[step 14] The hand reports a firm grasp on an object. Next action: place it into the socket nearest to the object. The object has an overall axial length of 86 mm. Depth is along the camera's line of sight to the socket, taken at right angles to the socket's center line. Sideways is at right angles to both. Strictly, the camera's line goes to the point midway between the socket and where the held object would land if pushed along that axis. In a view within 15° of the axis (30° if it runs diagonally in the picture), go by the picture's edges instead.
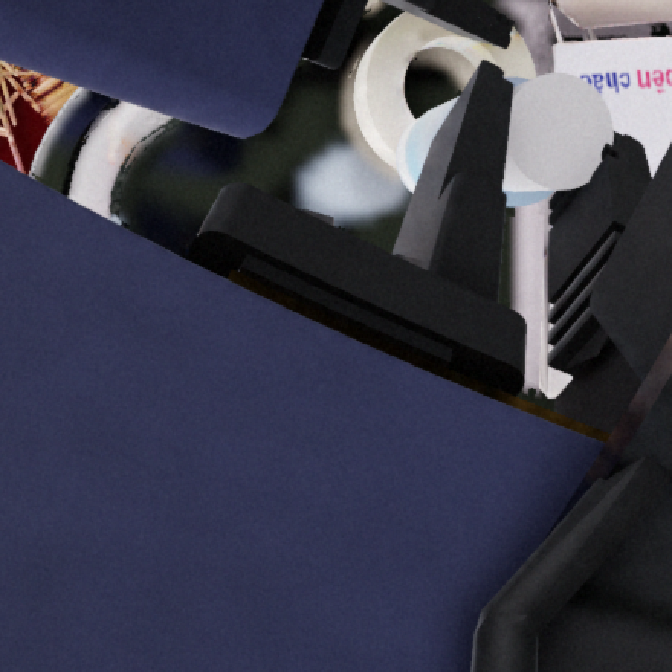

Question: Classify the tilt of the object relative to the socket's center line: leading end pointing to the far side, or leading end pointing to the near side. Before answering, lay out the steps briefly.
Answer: If it were straight, the object would be seen about 16° from end-on
It's seen about 12° from end-on
Its back end leans 16 - 12 = 4° to the near side, so its leading end points to the far side
Answer: far side

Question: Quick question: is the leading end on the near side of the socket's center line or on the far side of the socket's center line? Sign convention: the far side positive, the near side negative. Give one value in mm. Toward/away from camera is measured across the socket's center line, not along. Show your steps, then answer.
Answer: Leading end at [439, 158], socket at [453, 85]
Gap along the axis ≈ 20.9 mm
Pushed straight in, it lands at [417, 163]
Its miss has a component of 61.1 px to the near side
Scale that way ≈ 3.66 px/mm
Offset = 61.1 / 3.66 = 16.7 mm
Answer: -16.7

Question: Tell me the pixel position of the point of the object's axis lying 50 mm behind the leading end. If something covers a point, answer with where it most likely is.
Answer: [494, 145]

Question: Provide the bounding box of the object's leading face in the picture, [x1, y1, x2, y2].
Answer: [395, 113, 481, 203]
